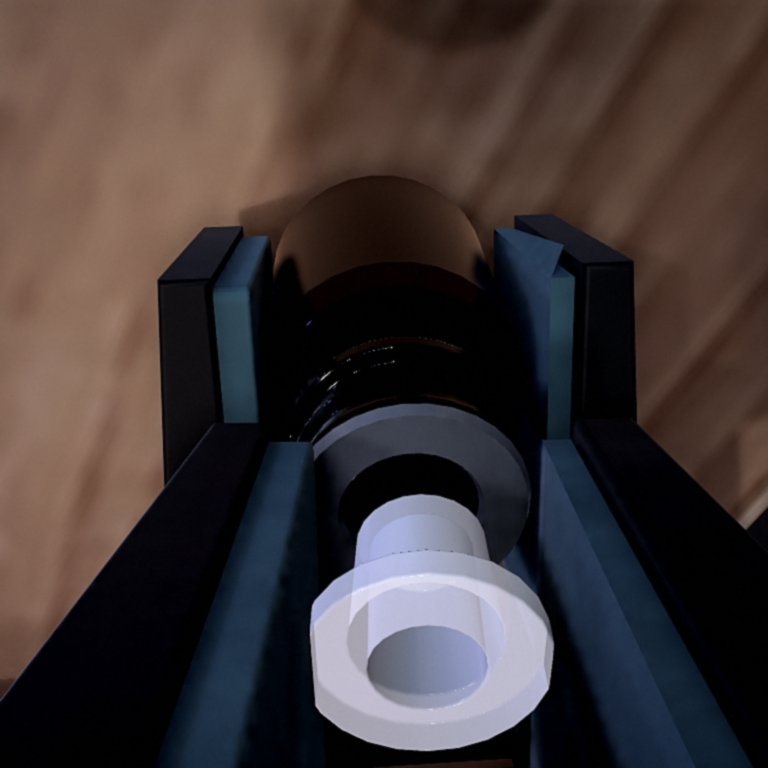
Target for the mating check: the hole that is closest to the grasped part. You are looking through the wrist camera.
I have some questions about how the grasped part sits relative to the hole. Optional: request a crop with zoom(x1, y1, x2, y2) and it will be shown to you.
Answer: zoom(240, 400, 550, 710)
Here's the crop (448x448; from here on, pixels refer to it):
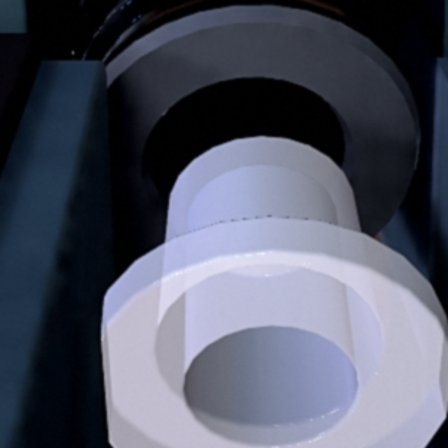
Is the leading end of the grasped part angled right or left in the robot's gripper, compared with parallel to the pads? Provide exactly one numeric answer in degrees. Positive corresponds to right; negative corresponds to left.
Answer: -0.1
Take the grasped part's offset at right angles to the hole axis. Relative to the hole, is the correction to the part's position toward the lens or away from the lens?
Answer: Toward the lens
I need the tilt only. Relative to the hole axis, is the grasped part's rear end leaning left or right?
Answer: Left
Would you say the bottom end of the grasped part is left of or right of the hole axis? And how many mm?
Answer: Right, 0.4 mm
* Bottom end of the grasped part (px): (261, 208)
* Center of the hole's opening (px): (248, 164)
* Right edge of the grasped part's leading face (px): (355, 198)
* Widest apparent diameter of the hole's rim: 202 px
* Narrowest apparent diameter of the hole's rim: 156 px
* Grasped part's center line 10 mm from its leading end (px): (269, 350)
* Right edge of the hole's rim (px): (348, 150)
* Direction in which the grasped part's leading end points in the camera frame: [0.00, -0.52, 0.85]
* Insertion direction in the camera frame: [-0.06, -0.51, 0.86]
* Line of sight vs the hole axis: 39.2 deg
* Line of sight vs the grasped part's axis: 41.5 deg
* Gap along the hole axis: 1.7 mm
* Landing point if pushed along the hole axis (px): (258, 188)
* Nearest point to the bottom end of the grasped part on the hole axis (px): (250, 184)
